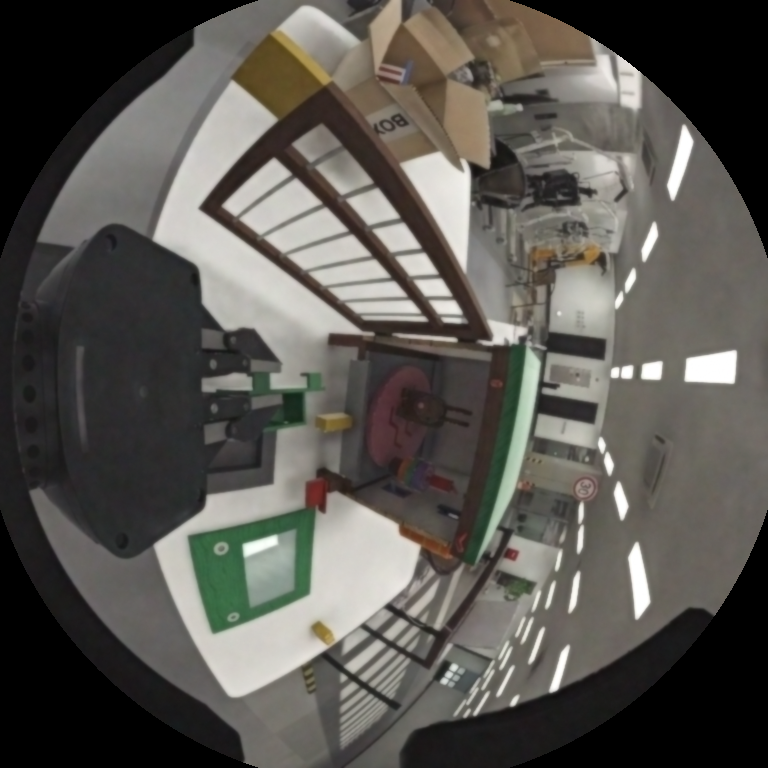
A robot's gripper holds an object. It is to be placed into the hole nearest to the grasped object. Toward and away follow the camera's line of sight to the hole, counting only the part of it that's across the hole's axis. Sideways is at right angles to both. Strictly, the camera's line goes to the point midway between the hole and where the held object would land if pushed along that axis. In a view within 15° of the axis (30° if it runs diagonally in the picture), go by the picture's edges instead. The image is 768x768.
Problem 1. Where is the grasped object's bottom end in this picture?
[252, 406]
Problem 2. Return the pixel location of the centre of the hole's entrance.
[227, 452]
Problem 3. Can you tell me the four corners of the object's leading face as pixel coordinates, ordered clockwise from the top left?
[215, 388], [283, 386], [284, 421], [217, 430]
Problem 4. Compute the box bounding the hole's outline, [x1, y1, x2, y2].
[188, 430, 263, 476]
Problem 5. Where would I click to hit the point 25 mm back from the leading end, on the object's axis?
[269, 408]
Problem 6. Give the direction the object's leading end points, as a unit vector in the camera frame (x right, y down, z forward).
[-0.83, 0.00, 0.55]
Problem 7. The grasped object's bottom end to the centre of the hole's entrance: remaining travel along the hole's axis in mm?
15 mm
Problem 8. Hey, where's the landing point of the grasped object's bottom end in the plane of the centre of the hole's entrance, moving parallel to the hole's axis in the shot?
[245, 402]
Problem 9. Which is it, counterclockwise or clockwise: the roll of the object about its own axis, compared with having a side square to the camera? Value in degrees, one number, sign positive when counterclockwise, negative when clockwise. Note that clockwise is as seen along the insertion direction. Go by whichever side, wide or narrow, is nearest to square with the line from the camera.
11
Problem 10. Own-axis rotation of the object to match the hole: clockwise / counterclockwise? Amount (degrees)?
5° clockwise
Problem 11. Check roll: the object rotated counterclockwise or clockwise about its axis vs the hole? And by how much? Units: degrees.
5° counterclockwise
